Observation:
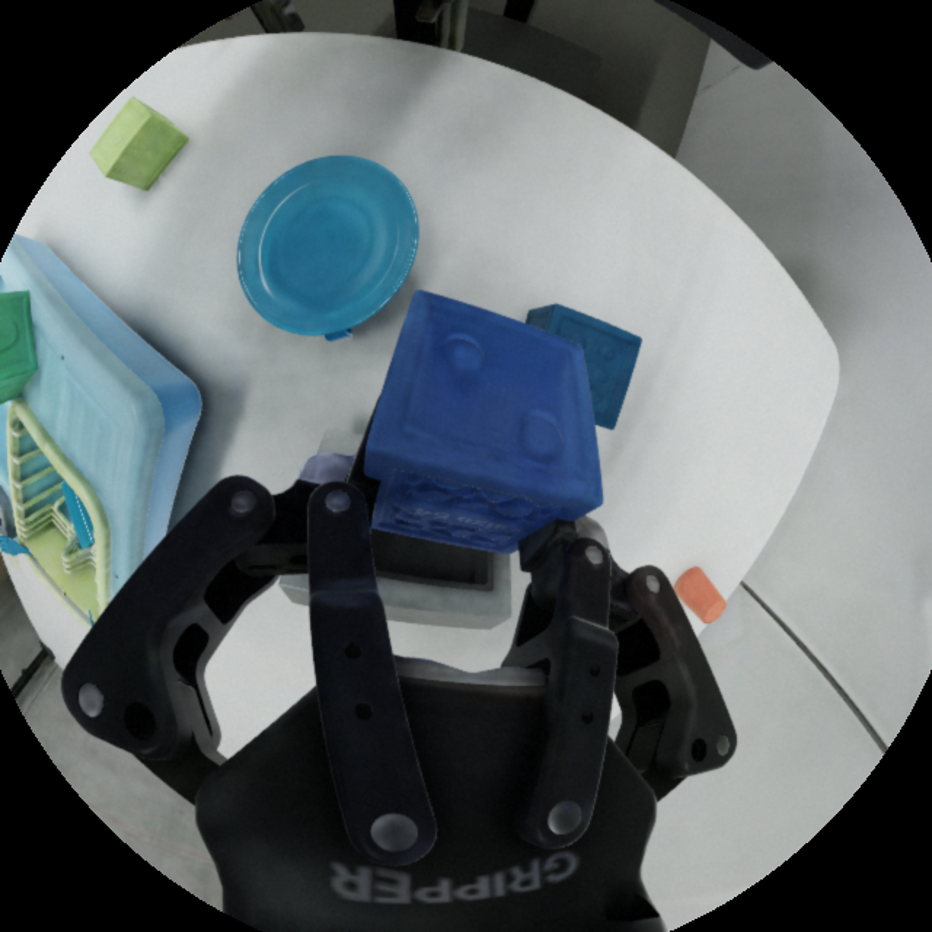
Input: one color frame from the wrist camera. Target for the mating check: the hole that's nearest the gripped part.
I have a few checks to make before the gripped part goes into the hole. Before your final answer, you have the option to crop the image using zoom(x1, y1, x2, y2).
zoom(250, 320, 620, 690)
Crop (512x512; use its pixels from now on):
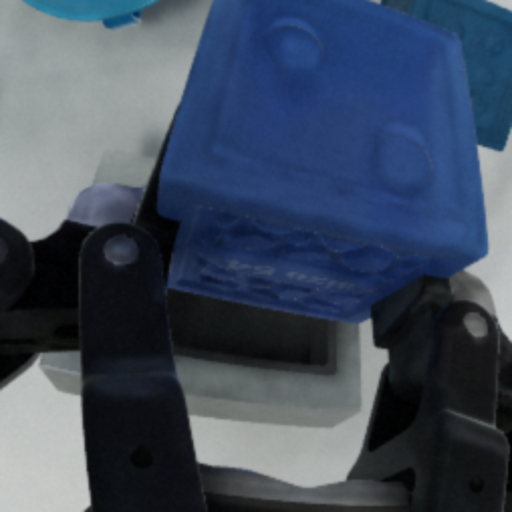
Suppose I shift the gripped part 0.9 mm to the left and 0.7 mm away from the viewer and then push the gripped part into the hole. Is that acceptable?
No. That move goes the wrong way. Swing the gripped part's rear end 6° to the left and 8° away from the viewer, pivoting on its leading end. Move the gripped part 0.9 mm to the right and 0.7 mm away from the viewer. Then guide it straight in.
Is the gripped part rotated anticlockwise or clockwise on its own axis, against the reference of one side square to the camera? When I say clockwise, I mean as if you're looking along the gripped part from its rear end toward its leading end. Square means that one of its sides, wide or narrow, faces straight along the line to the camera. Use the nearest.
Anticlockwise
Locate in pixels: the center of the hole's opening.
x=249, y=278
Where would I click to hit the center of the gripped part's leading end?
x=271, y=210
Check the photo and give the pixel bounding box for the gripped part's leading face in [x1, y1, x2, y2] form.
[148, 105, 365, 325]
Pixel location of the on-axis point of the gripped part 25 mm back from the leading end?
x=300, y=162
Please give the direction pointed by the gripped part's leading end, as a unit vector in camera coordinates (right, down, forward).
[-0.31, 0.43, 0.85]
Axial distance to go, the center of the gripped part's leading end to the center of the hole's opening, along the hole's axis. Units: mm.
40.4 mm
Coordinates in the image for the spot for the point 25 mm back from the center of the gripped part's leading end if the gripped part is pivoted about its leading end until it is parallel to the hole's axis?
x=294, y=146
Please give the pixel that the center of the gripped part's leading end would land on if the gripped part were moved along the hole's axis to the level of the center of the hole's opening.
x=245, y=279
